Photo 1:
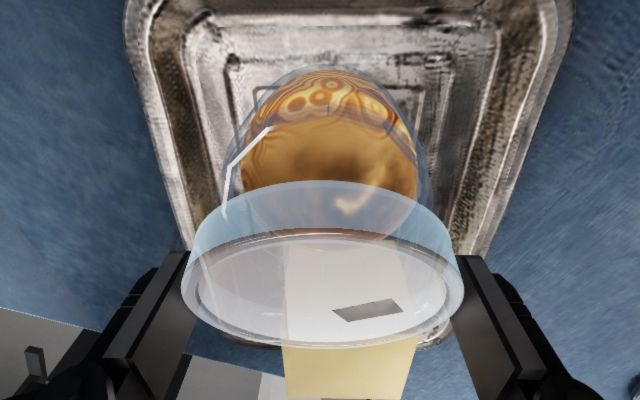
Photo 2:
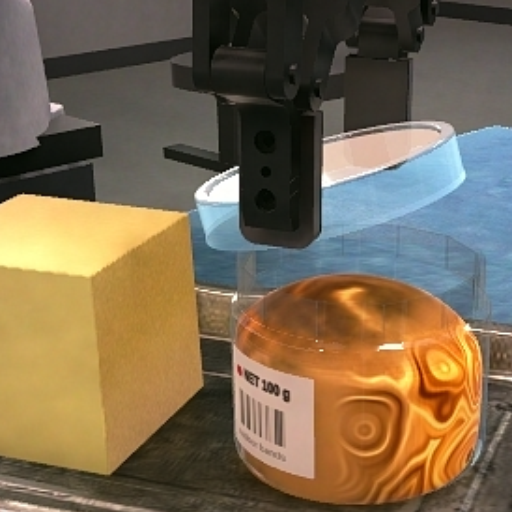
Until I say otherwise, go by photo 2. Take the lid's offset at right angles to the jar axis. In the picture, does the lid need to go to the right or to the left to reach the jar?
It needs to go to the right.
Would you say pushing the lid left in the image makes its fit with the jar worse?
Yes
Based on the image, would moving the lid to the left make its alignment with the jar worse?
Yes
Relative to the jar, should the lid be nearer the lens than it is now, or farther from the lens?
Nearer
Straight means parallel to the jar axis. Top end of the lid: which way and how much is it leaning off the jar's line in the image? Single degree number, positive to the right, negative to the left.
-14°
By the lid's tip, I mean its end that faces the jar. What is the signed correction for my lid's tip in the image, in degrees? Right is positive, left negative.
-14°
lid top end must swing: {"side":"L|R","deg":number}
{"side":"R","deg":14}
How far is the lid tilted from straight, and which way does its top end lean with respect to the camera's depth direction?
4 degrees, top end away from the camera
